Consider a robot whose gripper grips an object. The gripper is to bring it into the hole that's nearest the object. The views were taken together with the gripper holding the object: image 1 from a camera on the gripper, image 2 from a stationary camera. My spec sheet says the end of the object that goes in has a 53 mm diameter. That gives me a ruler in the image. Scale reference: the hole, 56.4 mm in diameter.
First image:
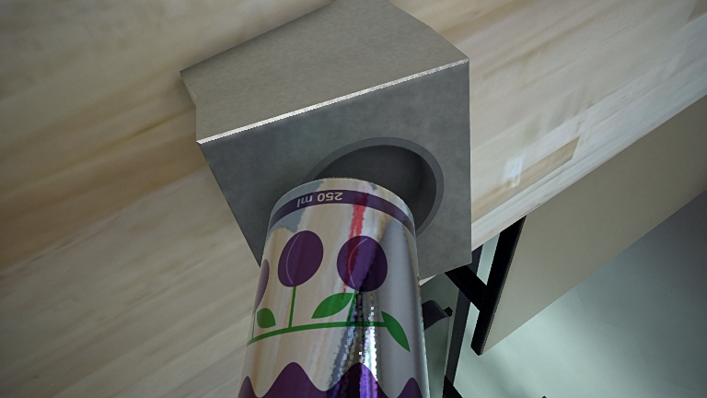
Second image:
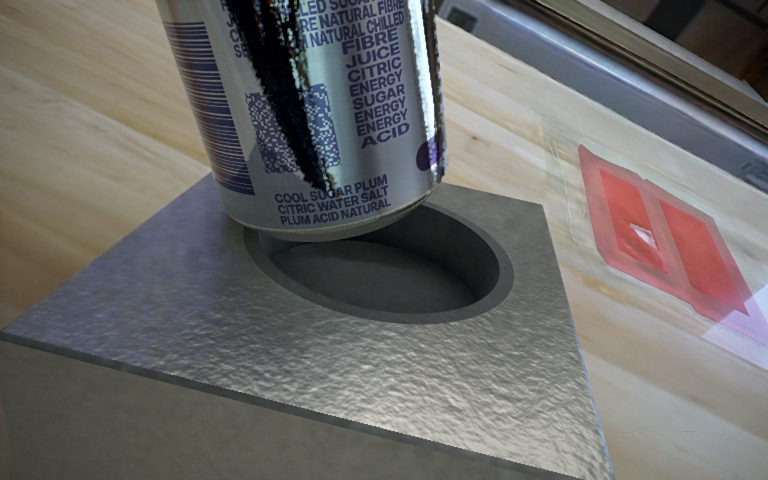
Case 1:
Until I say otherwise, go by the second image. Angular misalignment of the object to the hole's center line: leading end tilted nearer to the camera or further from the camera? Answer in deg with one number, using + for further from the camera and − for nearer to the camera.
4.0
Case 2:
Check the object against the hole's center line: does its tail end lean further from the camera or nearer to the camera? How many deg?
4.0° nearer
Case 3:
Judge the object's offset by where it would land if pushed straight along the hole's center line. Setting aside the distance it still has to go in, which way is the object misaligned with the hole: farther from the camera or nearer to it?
Farther
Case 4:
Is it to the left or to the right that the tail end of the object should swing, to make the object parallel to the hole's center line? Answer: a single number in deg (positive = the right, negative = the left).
18.4
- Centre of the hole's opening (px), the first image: [370, 206]
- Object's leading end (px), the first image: [342, 217]
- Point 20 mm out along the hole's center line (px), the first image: [386, 239]
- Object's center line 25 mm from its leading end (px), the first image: [339, 274]
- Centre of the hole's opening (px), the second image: [381, 241]
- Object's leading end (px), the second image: [339, 194]
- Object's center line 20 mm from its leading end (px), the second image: [322, 113]
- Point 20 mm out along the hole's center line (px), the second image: [397, 162]
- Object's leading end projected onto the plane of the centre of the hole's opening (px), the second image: [335, 220]
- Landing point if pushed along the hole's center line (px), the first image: [338, 206]
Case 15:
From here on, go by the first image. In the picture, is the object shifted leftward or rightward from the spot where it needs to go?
It's shifted leftward.
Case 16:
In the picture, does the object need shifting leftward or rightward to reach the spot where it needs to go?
It needs shifting rightward.
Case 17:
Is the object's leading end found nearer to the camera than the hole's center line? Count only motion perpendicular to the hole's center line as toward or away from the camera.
Yes
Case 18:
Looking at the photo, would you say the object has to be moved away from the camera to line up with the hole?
Yes
